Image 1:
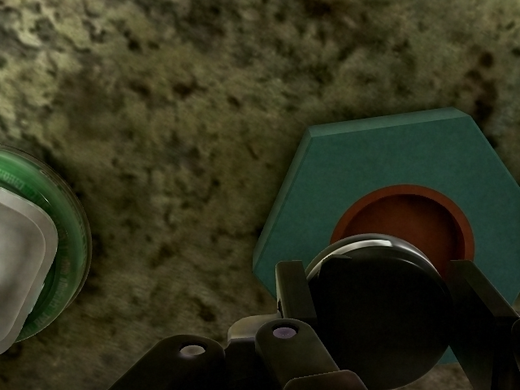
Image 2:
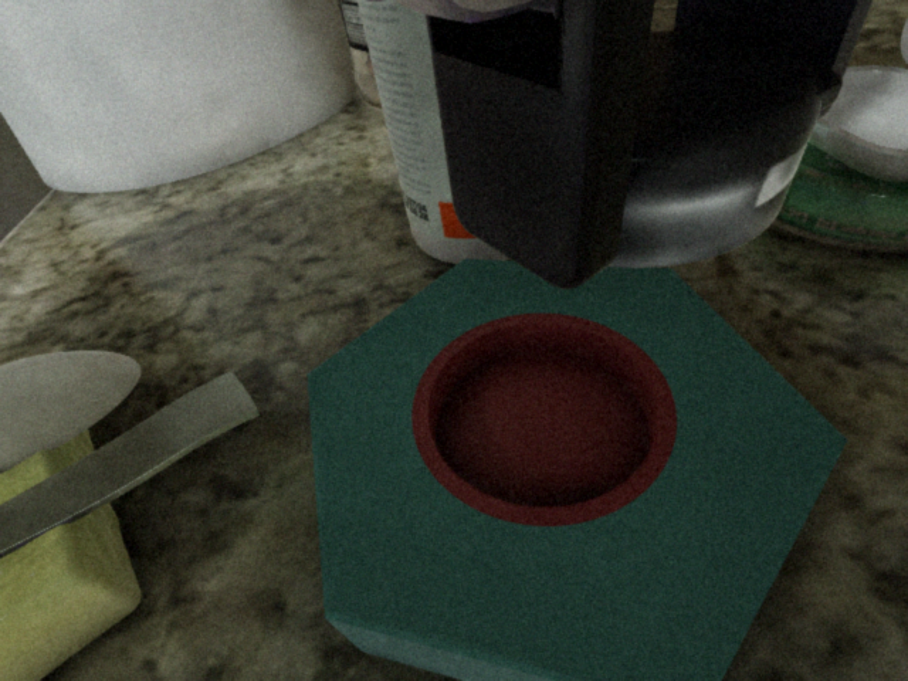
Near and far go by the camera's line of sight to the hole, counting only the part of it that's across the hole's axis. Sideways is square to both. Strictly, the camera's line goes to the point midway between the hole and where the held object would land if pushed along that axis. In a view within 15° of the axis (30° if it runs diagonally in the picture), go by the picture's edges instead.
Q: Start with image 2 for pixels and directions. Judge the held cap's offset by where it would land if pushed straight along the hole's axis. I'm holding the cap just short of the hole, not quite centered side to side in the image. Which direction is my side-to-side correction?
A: Leftward.
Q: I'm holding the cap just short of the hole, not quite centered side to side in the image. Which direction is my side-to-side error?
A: Rightward.
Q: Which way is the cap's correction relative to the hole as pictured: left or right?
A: Left
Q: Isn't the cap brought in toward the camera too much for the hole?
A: No
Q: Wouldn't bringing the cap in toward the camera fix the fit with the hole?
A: Yes
